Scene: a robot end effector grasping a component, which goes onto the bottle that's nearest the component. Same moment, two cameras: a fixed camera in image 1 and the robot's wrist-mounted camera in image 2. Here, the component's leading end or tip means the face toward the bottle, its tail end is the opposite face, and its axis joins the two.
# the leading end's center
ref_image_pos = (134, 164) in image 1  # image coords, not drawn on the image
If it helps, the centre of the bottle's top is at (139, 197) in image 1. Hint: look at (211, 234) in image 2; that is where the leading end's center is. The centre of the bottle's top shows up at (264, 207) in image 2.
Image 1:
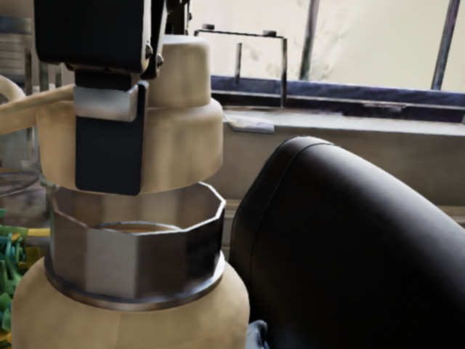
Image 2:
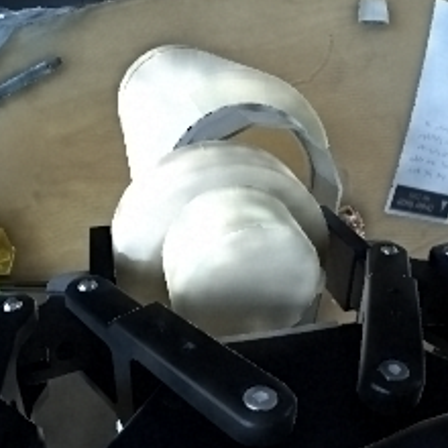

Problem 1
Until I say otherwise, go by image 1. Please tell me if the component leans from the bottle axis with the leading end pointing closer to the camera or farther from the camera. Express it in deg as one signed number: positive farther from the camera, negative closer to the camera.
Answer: -1
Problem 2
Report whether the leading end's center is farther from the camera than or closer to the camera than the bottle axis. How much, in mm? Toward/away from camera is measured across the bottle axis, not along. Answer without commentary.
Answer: 21.5 mm farther
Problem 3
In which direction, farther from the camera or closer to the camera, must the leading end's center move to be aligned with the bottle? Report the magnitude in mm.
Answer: 21.5 mm closer
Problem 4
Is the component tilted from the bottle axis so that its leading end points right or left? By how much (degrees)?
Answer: 5° right
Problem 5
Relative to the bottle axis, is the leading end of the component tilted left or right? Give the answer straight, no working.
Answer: right
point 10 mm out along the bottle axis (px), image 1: (140, 171)
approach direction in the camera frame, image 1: [-0.10, 0.94, 0.32]
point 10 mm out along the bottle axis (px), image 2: (272, 218)
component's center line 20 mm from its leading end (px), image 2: (224, 266)
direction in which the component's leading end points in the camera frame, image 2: [-0.04, -0.45, 0.89]
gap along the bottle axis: 5.6 mm
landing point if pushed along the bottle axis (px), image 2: (208, 227)
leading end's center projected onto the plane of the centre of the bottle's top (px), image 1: (134, 177)
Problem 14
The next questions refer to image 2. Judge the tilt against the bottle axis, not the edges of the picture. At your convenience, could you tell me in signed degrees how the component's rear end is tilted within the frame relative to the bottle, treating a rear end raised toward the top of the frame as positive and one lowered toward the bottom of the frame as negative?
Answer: -5°
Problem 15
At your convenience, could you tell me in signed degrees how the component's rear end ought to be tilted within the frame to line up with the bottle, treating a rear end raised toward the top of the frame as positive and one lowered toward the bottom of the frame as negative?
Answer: +5°
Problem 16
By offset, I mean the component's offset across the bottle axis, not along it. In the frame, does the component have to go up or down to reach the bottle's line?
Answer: It has to go up in the frame.
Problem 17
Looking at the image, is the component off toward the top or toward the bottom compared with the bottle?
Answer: It's off toward the bottom of the image.
